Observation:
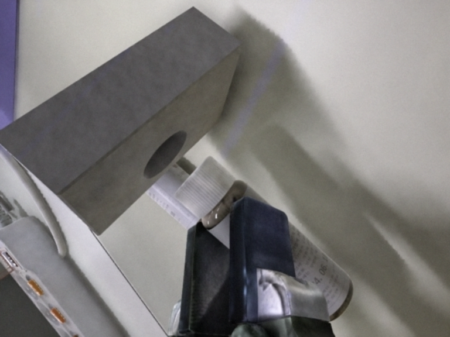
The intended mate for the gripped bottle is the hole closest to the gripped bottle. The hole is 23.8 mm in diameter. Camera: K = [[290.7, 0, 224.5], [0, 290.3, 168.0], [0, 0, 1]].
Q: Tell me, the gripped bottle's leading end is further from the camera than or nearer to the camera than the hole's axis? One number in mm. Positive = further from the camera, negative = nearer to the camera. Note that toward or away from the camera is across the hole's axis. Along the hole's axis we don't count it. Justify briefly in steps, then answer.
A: Leading end at (191, 174), hole at (166, 155)
Gap along the axis ≈ 12.2 mm
Pushed straight in, it lands at (167, 155)
Its miss has a component of 1.4 px further from the camera
Scale that way ≈ 0.78 px/mm
Offset = 1.4 / 0.78 = 1.8 mm
Final answer: 1.8

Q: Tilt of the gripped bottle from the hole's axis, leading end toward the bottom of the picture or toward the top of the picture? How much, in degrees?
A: 1° up

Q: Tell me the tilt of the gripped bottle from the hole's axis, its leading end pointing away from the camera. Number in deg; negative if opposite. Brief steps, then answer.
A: If it were straight, the gripped bottle would be seen about 79° from end-on
It's seen about 92° from end-on
Its rear end leans 92 - 79 = 13° further from the camera, so its leading end points nearer to the camera
Final answer: -13
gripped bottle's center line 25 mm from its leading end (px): (239, 216)
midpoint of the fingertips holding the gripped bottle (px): (235, 221)
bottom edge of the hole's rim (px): (145, 178)
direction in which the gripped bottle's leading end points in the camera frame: [-0.74, -0.66, -0.10]
